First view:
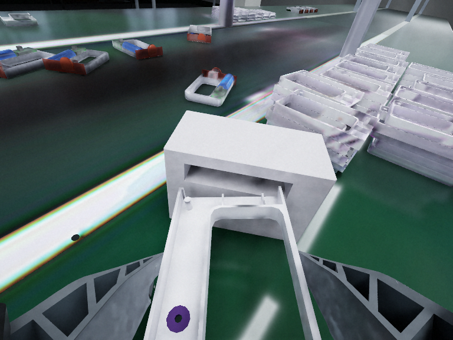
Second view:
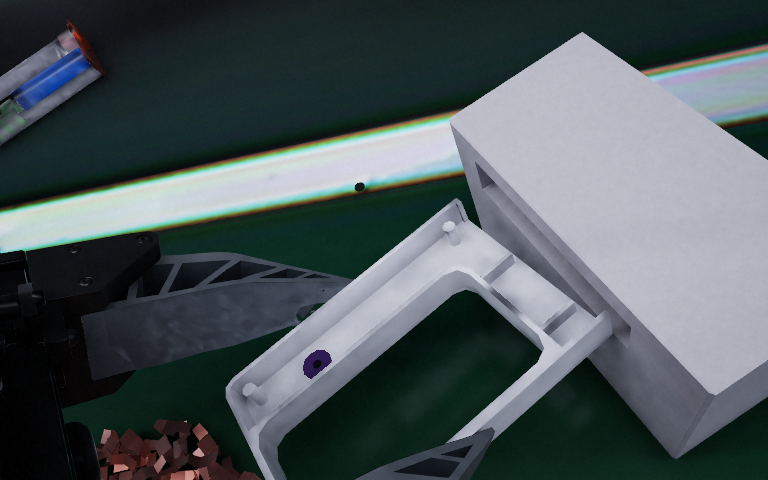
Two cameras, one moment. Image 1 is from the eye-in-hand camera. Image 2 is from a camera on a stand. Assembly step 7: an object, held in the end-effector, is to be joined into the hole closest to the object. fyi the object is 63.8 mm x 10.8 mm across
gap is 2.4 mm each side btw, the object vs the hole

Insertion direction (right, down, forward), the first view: [0.14, -0.65, 0.75]
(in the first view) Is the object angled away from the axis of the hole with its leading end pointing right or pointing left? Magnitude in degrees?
Left, 7.9 degrees
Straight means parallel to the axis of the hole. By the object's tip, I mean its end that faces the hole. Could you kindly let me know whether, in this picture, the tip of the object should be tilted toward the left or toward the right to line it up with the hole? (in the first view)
The tip should be tilted toward the right.
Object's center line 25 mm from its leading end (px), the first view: (230, 225)
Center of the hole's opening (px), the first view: (236, 182)
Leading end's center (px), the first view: (229, 192)
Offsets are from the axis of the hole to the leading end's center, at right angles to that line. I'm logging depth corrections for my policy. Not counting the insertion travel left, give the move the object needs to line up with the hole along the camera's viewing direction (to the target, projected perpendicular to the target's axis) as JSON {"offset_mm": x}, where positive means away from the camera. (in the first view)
{"offset_mm": -5.2}
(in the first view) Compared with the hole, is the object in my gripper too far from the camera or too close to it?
It's too far from the camera.
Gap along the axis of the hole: 5.0 mm
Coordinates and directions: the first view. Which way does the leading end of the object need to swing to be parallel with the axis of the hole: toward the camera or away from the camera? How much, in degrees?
Toward, 1.4 degrees
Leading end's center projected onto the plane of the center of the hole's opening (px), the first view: (230, 187)
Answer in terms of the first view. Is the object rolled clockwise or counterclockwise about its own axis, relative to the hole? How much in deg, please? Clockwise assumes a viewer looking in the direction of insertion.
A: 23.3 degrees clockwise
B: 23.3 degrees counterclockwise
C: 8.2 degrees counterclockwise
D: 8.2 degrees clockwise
C
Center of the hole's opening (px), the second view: (545, 247)
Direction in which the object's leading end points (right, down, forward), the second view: [0.77, -0.62, 0.13]
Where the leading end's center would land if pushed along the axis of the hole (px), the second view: (540, 249)
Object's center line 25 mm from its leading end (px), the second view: (463, 311)
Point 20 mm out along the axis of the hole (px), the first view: (232, 206)
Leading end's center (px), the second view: (526, 258)
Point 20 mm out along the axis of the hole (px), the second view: (487, 285)
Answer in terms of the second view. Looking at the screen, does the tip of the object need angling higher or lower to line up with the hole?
Lower
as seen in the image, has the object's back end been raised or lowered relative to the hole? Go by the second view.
it's been lowered.
